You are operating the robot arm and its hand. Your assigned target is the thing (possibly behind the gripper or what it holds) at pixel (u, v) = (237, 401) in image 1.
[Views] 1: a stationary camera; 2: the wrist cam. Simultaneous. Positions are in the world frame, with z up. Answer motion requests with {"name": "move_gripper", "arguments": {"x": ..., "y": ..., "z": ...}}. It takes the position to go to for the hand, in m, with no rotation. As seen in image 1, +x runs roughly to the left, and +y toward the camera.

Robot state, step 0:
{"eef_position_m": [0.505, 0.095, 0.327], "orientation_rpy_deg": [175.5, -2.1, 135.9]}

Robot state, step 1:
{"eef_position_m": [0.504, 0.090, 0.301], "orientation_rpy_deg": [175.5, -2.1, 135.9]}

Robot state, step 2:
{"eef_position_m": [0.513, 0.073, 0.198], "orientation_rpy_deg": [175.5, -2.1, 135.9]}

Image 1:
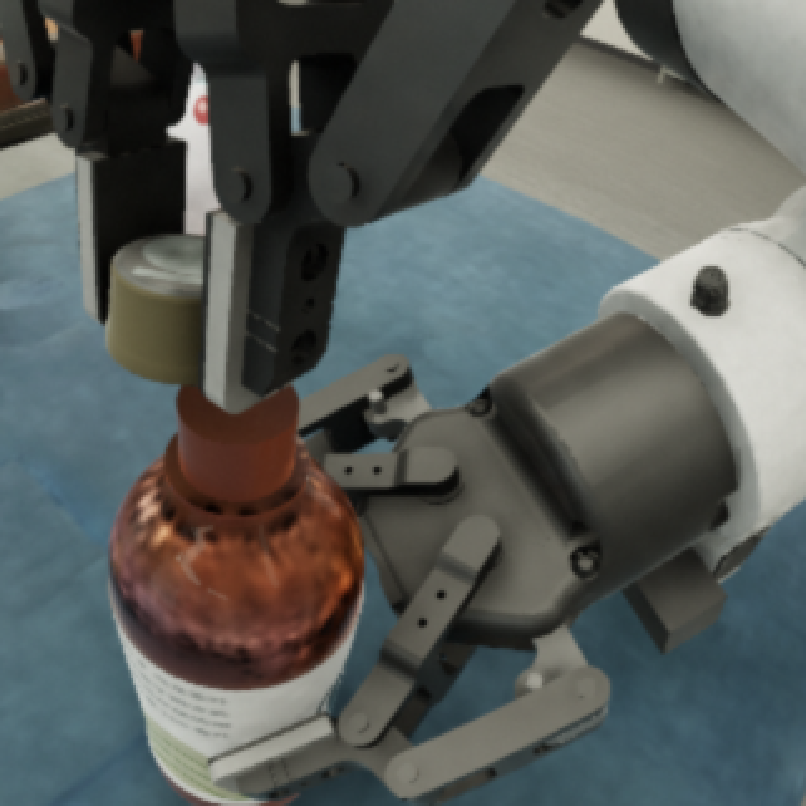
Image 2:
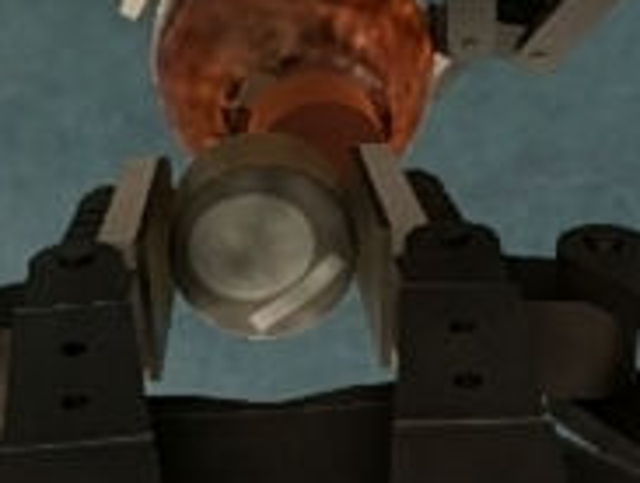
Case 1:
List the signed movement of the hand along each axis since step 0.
[0.008, -0.022, -0.129]
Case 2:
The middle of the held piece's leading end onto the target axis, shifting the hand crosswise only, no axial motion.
{"name": "move_gripper", "arguments": {"x": 0.502, "y": 0.078, "z": 0.198}}
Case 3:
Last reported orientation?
[175.5, -2.1, 135.9]
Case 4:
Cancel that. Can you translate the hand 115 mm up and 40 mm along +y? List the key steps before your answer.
Now at [0.513, 0.073, 0.198]
Move by [0.000, 0.040, 0.115]
x: 0.513 + 0.000 = 0.513
y: 0.073 + 0.040 = 0.113
z: 0.198 + 0.115 = 0.313
=> {"name": "move_gripper", "arguments": {"x": 0.513, "y": 0.113, "z": 0.313}}
